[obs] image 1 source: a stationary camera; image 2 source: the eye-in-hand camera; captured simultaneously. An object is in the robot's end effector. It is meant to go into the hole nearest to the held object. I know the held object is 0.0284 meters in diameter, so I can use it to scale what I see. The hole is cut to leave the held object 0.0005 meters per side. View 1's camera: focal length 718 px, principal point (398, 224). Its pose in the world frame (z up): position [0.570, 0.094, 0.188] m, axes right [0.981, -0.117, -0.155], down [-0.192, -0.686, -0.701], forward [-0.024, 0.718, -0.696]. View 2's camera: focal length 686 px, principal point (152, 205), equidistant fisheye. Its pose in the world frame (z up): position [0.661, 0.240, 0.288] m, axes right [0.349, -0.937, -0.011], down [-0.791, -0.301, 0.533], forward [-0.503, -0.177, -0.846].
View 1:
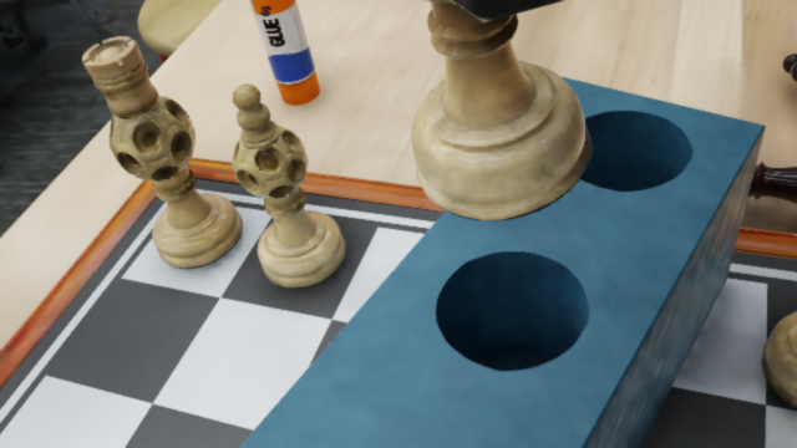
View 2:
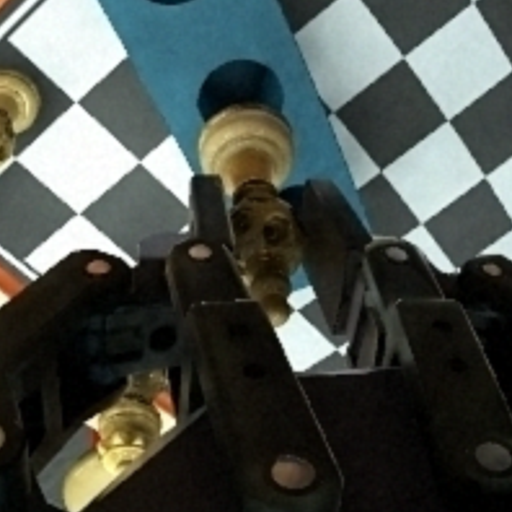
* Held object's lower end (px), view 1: (502, 157)
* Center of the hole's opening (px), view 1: (511, 306)
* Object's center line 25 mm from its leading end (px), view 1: (475, 31)
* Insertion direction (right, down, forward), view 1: [0.15, 0.70, 0.70]
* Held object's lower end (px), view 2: (246, 143)
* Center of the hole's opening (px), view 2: (241, 100)
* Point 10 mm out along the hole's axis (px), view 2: (244, 112)
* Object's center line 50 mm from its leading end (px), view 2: (268, 263)
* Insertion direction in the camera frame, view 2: [0.01, -0.53, 0.85]
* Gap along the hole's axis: 36 mm
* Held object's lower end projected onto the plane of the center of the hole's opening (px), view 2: (234, 95)
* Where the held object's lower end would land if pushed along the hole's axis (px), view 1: (512, 294)
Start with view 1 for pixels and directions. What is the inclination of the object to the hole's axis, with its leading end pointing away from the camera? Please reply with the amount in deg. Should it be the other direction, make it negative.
4
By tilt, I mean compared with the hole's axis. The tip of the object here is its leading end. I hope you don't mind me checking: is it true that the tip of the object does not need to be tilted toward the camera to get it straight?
No
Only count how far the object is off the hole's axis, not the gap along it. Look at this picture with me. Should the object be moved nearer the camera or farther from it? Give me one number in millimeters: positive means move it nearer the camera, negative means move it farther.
+3 mm
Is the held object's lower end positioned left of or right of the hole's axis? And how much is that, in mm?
0 mm
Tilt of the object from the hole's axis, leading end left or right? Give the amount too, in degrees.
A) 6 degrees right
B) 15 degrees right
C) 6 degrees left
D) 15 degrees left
A
